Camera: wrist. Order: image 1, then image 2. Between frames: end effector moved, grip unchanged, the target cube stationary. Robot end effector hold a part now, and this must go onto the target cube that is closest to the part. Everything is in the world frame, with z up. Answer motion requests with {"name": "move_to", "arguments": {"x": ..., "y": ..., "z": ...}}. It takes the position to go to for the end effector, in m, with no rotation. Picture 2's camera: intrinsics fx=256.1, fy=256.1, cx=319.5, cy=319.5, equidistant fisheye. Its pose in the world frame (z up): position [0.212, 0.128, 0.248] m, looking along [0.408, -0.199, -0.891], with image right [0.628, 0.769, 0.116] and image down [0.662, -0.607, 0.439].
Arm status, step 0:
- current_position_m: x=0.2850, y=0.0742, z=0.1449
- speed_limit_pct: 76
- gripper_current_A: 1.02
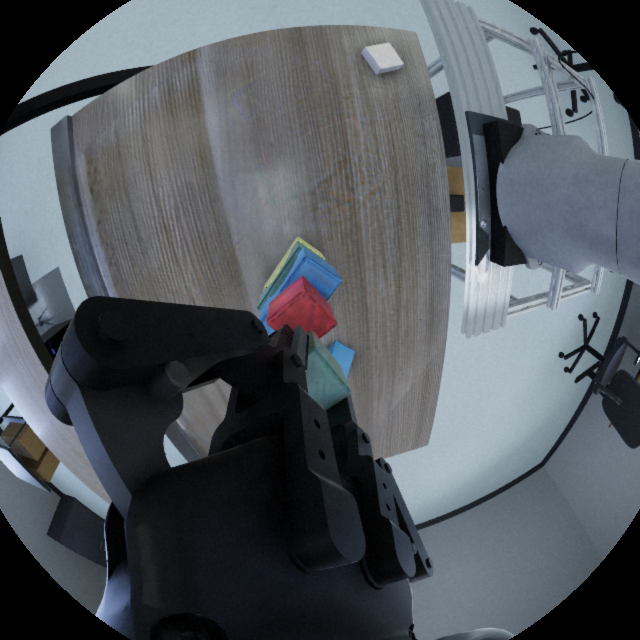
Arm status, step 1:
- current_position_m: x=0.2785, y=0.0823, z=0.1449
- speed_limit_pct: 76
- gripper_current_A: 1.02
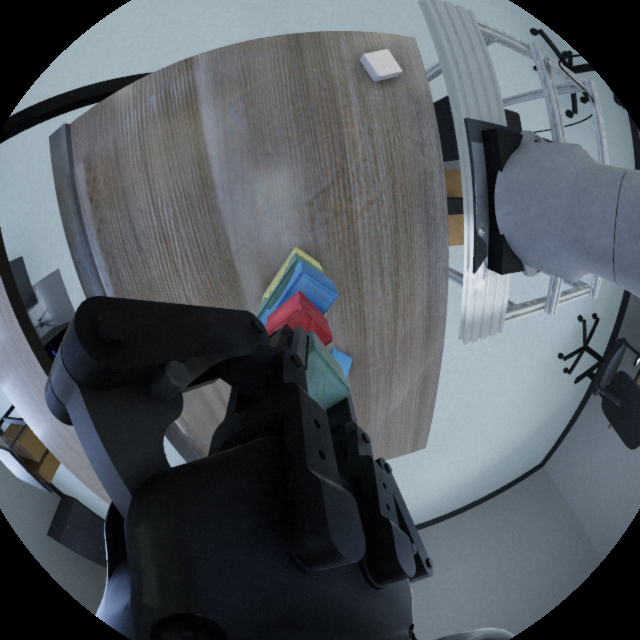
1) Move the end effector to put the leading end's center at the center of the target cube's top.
{"name": "move_to", "arguments": {"x": 0.2707, "y": 0.0856, "z": 0.1322}}
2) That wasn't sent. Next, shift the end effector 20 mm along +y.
{"name": "move_to", "arguments": {"x": 0.2785, "y": 0.1023, "z": 0.1449}}
